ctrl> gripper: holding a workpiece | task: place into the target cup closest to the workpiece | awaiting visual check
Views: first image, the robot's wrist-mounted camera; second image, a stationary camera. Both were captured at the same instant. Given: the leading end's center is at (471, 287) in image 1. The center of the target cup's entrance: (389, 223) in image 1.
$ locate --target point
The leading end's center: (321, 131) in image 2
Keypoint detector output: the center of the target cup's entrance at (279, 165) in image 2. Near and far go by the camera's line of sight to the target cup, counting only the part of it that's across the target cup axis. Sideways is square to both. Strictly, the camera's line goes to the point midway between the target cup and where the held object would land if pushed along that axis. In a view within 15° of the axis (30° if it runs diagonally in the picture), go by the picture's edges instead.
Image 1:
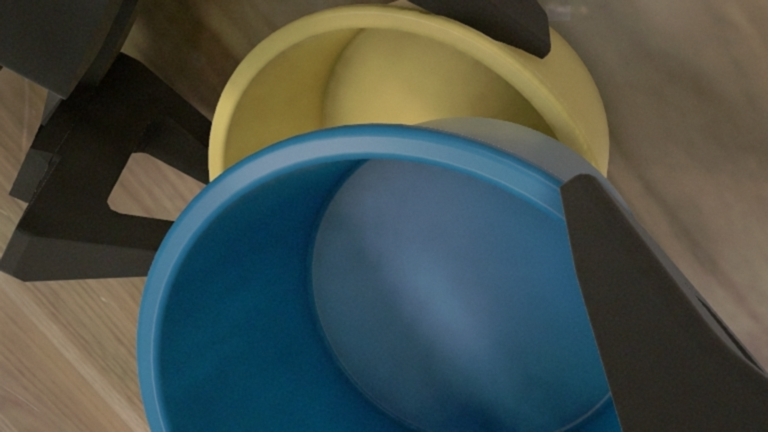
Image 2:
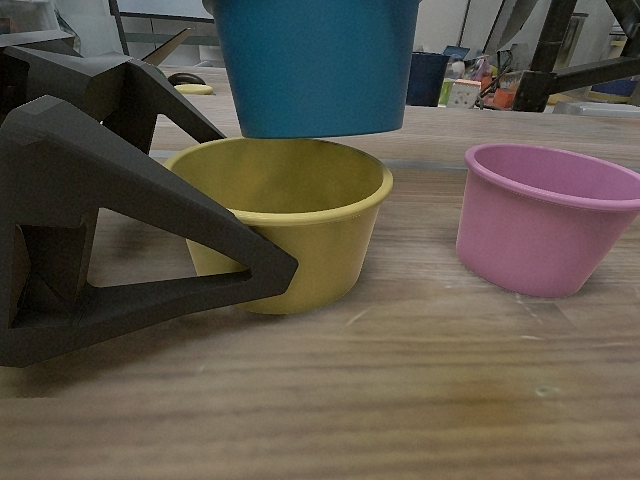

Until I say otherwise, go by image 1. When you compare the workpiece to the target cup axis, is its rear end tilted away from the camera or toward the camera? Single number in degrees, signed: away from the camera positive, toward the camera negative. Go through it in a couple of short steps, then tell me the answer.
If it were straight, the workpiece would be seen about 39° from end-on
It's seen about 26° from end-on
Its rear end leans 39 - 26 = 13° toward the camera, so its leading end points away from the camera
=> -13
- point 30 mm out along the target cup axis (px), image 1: (324, 304)
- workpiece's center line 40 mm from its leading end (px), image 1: (411, 394)
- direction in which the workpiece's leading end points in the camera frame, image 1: [0.32, -0.30, 0.90]
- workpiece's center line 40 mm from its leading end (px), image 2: (316, 22)
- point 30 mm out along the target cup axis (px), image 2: (279, 85)
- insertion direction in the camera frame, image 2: [-0.06, 0.85, 0.52]
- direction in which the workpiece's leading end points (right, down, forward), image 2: [0.05, 0.93, 0.35]
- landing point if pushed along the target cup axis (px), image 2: (320, 156)
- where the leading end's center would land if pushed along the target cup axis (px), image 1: (487, 258)
